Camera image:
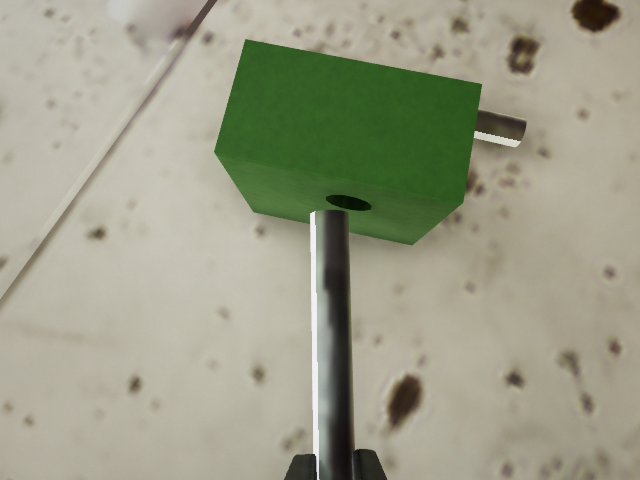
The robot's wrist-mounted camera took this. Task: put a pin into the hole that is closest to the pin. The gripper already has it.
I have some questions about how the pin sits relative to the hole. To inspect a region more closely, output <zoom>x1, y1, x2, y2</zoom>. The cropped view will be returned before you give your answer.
<zoom>250, 130, 460, 340</zoom>
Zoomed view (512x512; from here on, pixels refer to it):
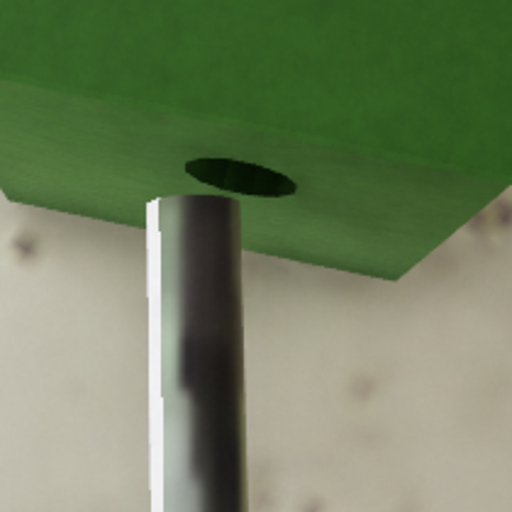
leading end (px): (193, 205)
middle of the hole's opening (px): (240, 178)
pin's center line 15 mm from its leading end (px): (196, 359)
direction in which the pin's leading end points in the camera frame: [-0.02, -0.99, 0.17]
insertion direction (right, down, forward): [0.21, -0.96, 0.18]
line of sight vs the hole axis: 74 degrees
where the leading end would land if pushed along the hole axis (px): (203, 157)

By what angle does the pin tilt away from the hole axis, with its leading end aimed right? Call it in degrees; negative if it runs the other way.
-13

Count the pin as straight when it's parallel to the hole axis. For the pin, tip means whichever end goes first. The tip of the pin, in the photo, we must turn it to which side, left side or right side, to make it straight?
right

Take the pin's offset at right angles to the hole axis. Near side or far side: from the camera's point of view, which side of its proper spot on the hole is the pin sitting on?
Near side

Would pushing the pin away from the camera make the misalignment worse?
No
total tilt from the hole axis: 13 degrees
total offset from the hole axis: 5.9 mm
